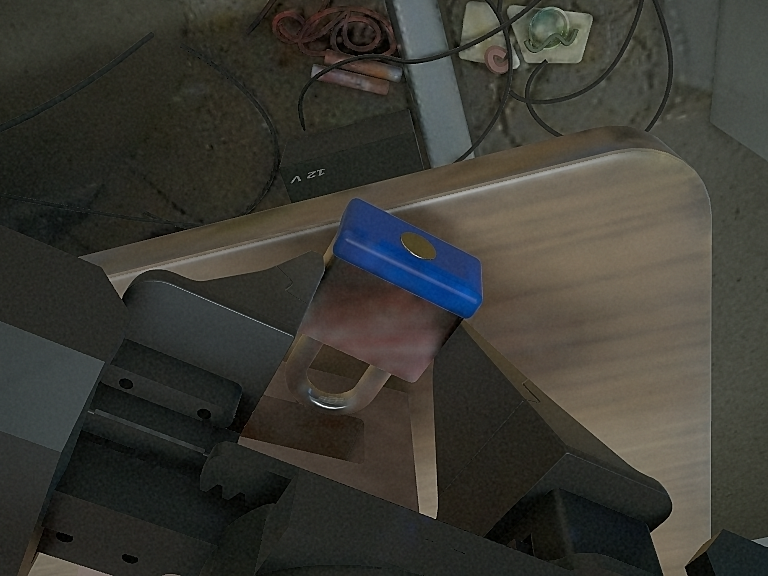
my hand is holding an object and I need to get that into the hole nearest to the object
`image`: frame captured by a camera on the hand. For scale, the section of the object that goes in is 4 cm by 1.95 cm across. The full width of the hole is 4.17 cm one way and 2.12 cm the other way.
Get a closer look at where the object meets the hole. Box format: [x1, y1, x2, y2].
[120, 140, 520, 540]
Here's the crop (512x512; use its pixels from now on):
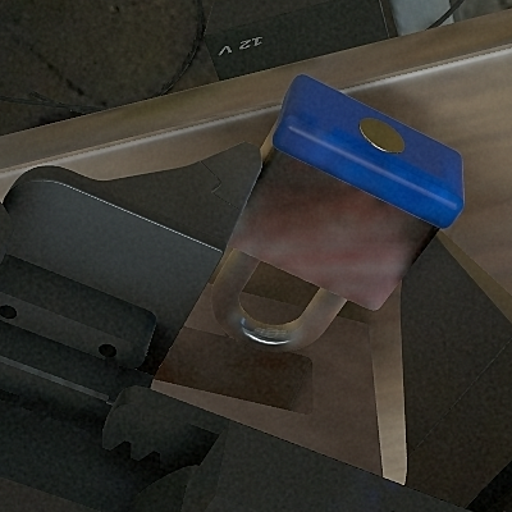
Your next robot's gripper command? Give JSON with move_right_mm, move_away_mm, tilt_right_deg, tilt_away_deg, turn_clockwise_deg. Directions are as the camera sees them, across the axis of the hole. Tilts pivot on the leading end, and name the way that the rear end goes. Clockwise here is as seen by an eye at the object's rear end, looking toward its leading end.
{"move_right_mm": -0.7, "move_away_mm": -4.9, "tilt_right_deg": -9, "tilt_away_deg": 5, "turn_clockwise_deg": -5}
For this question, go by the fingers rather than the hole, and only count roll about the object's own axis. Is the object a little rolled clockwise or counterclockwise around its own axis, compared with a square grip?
clockwise
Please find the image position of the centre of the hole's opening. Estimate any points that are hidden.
[234, 366]
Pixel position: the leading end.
[246, 341]
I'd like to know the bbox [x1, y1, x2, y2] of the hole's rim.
[145, 320, 313, 416]
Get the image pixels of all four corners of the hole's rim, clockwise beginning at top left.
[158, 320], [312, 357], [313, 416], [145, 377]
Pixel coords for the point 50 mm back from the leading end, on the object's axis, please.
[337, 204]
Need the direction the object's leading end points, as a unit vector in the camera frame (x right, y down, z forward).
[-0.46, 0.71, 0.54]
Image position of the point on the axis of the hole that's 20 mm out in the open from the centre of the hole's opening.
[256, 306]
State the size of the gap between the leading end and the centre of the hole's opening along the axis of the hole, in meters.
0.0049 m
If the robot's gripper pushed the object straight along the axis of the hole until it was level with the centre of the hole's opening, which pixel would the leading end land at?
[241, 355]
